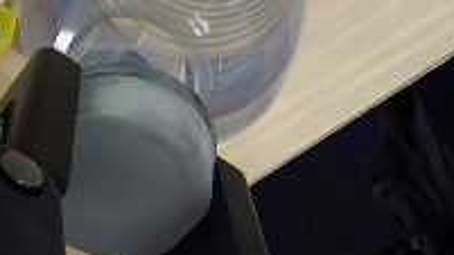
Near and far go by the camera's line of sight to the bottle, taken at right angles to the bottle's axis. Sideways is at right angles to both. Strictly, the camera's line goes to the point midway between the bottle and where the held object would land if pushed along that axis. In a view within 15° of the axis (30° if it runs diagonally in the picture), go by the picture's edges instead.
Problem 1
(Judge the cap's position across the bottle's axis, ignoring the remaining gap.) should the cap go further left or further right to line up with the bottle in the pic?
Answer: further left
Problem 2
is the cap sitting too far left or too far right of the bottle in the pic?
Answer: too far right
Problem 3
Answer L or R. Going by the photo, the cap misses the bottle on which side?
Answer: R
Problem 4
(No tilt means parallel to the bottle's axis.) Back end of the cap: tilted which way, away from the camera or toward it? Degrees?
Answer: Away from the camera, 7°
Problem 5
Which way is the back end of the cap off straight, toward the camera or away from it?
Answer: Away from the camera, by 7°.
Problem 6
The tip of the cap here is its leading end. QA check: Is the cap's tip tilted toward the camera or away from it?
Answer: The tip is tilted 7° toward the camera.
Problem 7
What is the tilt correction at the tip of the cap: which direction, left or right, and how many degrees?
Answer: Right, 9°
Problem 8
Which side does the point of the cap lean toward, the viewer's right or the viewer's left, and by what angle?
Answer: The viewer's left, 9°
